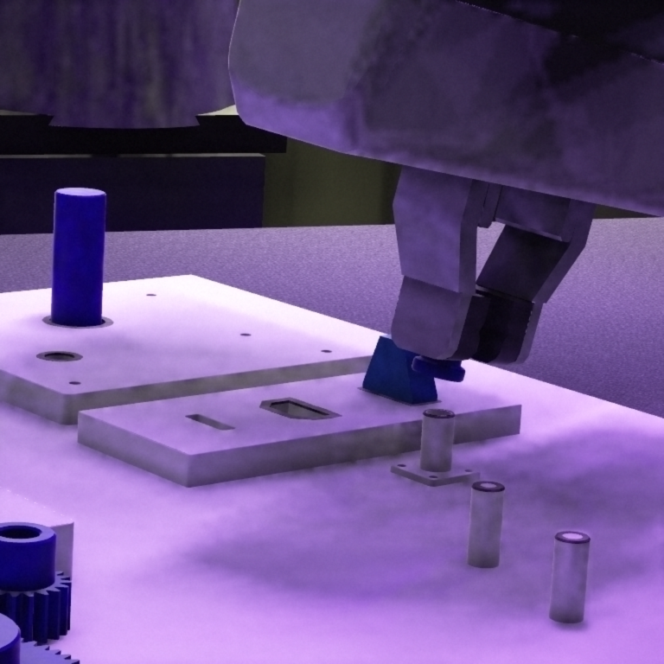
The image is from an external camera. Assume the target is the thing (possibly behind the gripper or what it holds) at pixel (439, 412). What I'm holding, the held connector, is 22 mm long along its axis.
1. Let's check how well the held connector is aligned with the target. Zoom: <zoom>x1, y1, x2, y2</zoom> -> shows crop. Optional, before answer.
<zoom>390, 360, 490, 460</zoom>
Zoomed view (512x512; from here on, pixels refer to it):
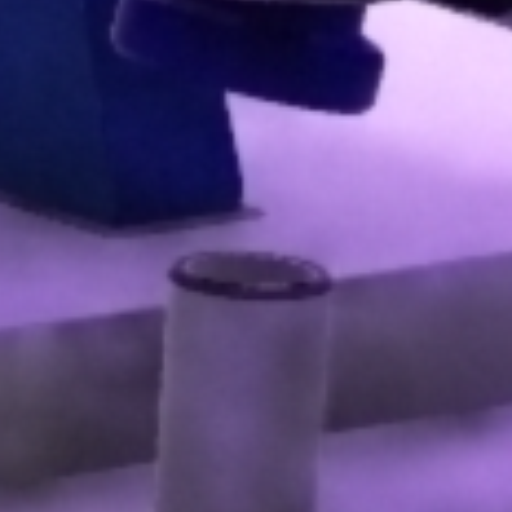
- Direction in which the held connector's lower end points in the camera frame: [-0.24, 0.96, 0.10]
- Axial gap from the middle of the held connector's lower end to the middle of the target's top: 10.2 mm
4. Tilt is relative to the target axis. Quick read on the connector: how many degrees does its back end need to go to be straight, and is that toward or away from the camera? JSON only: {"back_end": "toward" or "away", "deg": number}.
{"back_end": "toward", "deg": 7}
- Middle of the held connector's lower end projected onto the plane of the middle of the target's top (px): (227, 276)
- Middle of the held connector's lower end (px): (240, 80)
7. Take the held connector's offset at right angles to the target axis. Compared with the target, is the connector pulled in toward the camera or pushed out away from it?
Pulled in
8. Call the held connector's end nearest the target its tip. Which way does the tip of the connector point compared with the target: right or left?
Left
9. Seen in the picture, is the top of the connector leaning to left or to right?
right
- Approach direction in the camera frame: [-0.06, 0.98, 0.21]
